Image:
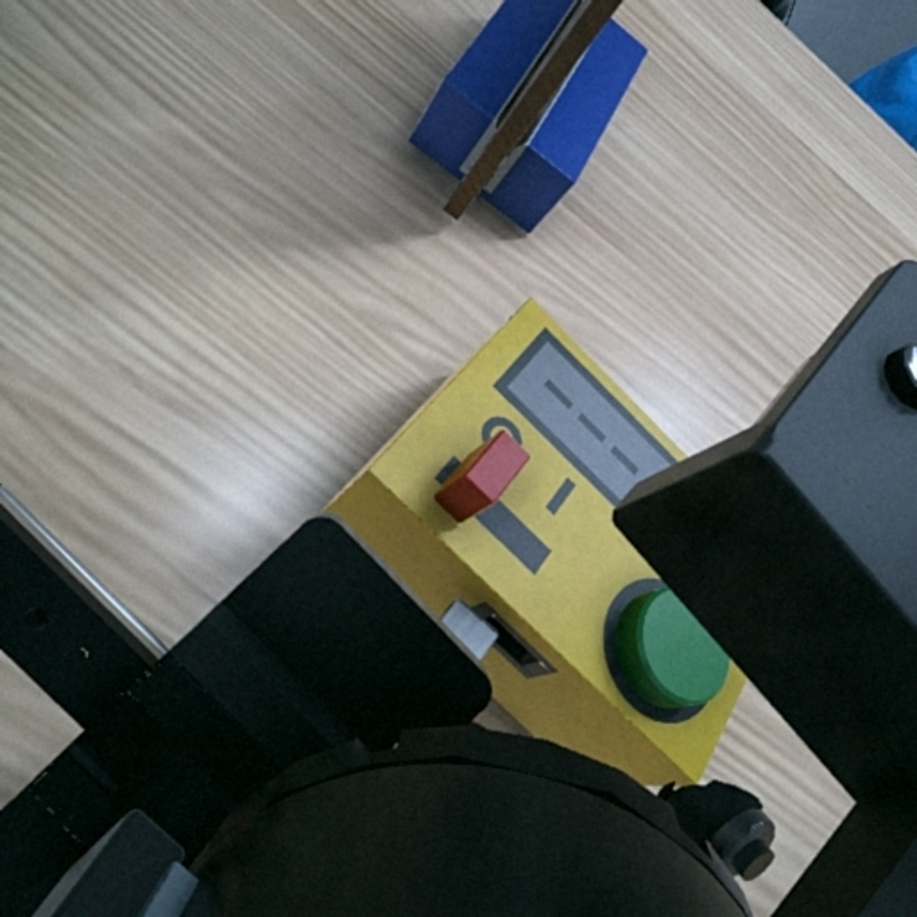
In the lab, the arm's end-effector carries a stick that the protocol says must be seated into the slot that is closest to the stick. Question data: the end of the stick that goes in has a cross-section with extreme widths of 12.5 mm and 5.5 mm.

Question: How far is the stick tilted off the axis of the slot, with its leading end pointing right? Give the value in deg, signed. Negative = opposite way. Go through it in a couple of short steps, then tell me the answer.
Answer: Leading end at [475, 617]
10 mm back along its center line: [452, 648]
If it were straight, that would be at [451, 650]
The difference has a component of 0.0 px right
At about 4.57 px/mm, that's 0.0 / 4.57 = 0.0 mm
Its rear end leans asin(0.0 / 10) = 0° that way
=> 0

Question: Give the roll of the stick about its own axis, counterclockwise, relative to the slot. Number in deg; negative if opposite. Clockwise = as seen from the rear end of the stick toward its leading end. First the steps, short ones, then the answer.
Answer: Across its leading end, its midline runs from [454, 599] to [496, 635]
Matched to the slot, that would run from [456, 597] to [494, 636]
So it's rolled about 8° counterclockwise
=> 8

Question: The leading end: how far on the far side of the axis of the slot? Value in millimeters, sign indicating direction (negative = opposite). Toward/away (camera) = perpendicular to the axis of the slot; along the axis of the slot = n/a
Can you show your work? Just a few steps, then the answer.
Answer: Leading end at [475, 617], slot at [506, 641]
Gap along the axis ≈ 3.2 mm
Pushed straight in, it lands at [482, 606]
Its miss has a component of 13.7 px towards the camera
Scale that way ≈ 1.83 px/mm
Offset = 13.7 / 1.83 = 7.5 mm
=> -7.5

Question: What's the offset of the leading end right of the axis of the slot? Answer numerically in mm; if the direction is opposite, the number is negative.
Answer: -9.1

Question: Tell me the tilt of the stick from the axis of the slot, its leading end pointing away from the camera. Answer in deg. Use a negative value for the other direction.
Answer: 8

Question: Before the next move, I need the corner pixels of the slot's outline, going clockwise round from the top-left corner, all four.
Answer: [477, 623], [492, 617], [537, 660], [520, 664]

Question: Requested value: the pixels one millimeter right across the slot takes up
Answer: 4.3

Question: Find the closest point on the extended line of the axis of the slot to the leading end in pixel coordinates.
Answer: [499, 651]
